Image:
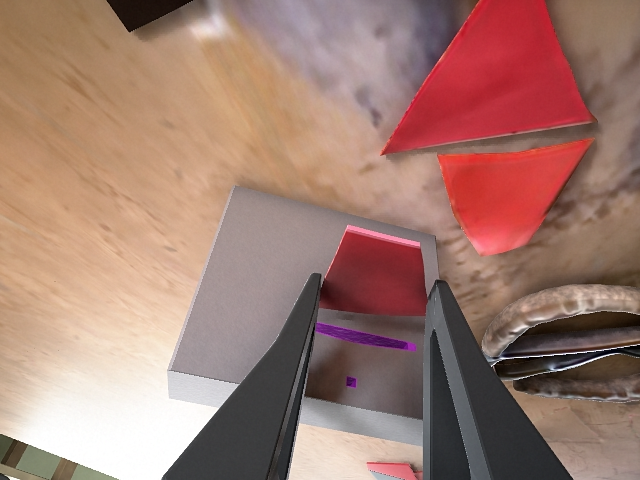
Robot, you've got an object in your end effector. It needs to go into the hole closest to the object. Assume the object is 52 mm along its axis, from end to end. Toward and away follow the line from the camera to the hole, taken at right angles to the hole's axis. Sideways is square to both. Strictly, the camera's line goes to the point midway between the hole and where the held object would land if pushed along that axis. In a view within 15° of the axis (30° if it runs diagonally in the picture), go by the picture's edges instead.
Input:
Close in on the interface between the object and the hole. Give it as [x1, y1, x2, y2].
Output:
[300, 120, 570, 390]
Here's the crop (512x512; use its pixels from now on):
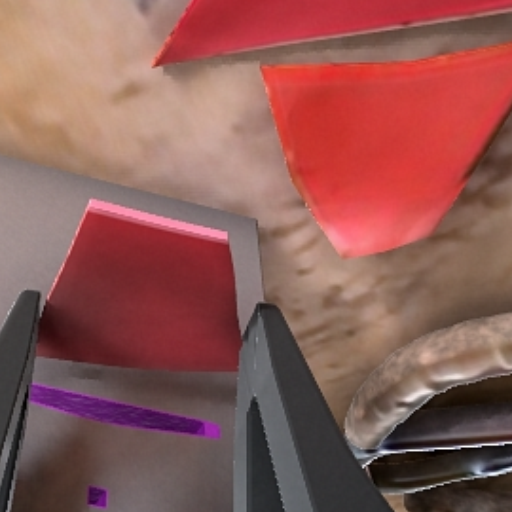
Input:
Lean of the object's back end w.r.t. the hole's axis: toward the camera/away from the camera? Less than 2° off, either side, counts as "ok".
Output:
toward
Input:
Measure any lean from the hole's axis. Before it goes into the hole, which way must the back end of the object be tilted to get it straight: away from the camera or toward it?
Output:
The back end must be tilted 15° away from the camera.
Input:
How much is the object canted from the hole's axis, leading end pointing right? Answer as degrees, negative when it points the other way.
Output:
+10
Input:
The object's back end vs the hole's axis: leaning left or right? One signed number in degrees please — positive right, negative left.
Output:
-10
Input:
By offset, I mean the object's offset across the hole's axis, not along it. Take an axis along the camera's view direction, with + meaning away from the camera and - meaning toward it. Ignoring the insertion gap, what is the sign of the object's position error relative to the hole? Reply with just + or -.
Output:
+
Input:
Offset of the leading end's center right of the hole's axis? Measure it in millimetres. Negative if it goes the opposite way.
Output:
+0.2
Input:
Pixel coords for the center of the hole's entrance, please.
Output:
(102, 410)
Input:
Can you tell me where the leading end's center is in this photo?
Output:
(133, 363)
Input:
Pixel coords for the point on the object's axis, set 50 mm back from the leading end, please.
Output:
(150, 218)
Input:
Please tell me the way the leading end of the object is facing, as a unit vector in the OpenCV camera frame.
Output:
[0.05, 0.55, 0.84]
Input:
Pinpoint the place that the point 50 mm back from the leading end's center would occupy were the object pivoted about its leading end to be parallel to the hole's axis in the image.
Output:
(245, 190)
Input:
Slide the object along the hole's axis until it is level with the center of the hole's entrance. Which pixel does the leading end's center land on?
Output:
(113, 394)
